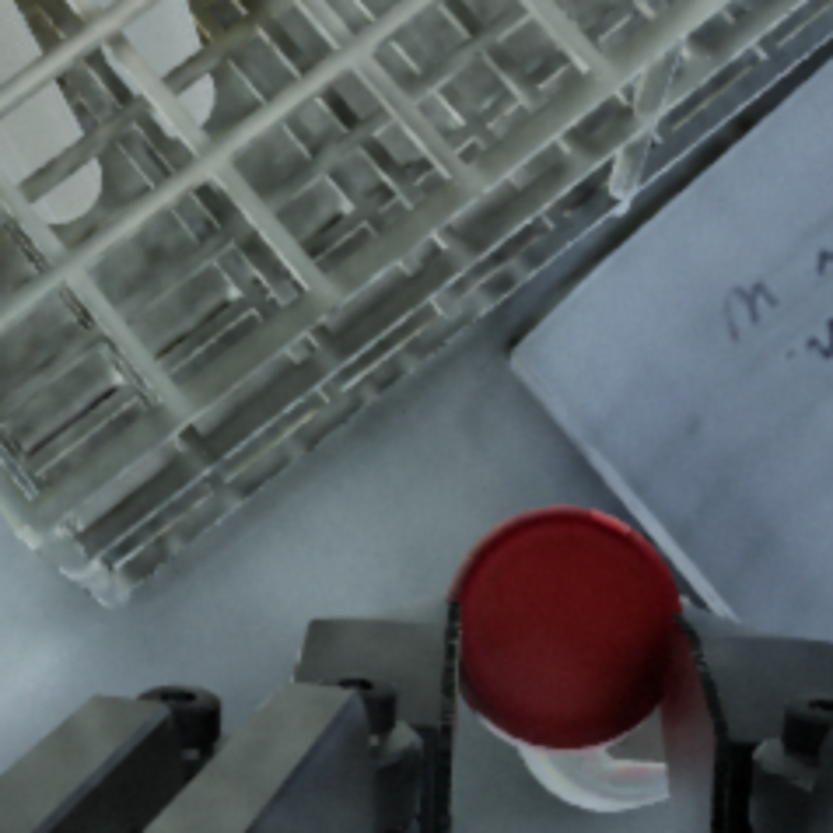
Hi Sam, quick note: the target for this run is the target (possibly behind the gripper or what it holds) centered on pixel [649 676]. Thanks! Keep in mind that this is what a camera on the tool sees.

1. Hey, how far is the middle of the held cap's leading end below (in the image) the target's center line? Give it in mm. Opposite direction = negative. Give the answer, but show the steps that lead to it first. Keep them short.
Leading end at (559, 638), target at (649, 676)
Gap along the axis ≈ 5.1 mm
Pushed straight on, it lands at (556, 642)
Its miss has a component of 33.5 px up in the image
Scale that way ≈ 10.04 px/mm
Offset = 33.5 / 10.04 = 3.3 mm
Answer: -3.3
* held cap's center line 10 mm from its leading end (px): (562, 628)
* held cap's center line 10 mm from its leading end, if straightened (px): (566, 628)
